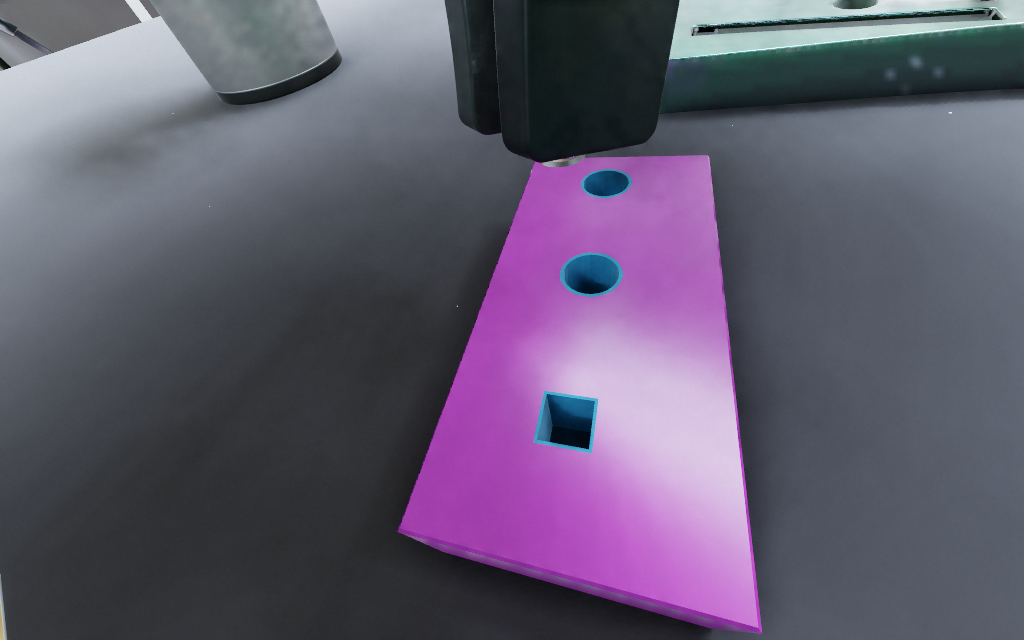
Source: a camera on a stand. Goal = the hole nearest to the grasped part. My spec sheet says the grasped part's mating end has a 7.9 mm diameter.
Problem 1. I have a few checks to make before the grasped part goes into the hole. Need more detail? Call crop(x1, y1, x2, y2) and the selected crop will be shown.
crop(450, 70, 680, 300)
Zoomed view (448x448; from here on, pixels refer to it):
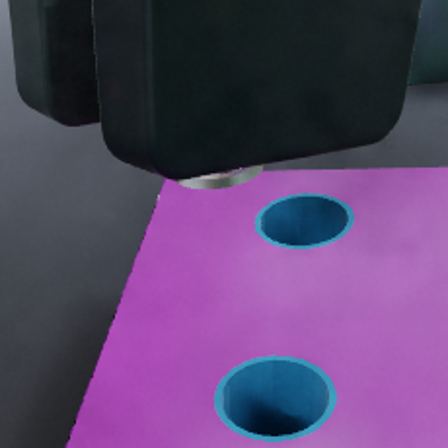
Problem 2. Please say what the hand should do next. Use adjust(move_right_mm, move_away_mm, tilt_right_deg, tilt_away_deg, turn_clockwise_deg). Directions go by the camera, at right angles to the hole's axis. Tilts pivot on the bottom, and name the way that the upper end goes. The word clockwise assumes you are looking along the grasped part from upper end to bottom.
adjust(4.9, -2.9, 0, -6, 0)
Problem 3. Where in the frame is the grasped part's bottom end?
[217, 169]
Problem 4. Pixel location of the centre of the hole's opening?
[274, 396]
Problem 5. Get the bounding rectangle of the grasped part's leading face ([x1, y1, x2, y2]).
[172, 149, 263, 189]
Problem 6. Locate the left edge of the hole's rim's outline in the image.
[220, 399]
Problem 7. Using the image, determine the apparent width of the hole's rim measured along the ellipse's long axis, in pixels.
109
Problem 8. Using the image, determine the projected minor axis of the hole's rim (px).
76
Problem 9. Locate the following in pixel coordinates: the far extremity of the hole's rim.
[272, 360]
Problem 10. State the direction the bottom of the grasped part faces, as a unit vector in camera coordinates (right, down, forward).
[0.14, 0.69, 0.71]
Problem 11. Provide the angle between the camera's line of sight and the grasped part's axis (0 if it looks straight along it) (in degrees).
67
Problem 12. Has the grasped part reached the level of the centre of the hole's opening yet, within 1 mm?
no
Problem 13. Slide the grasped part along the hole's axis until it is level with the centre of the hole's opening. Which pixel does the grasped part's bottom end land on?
[229, 380]
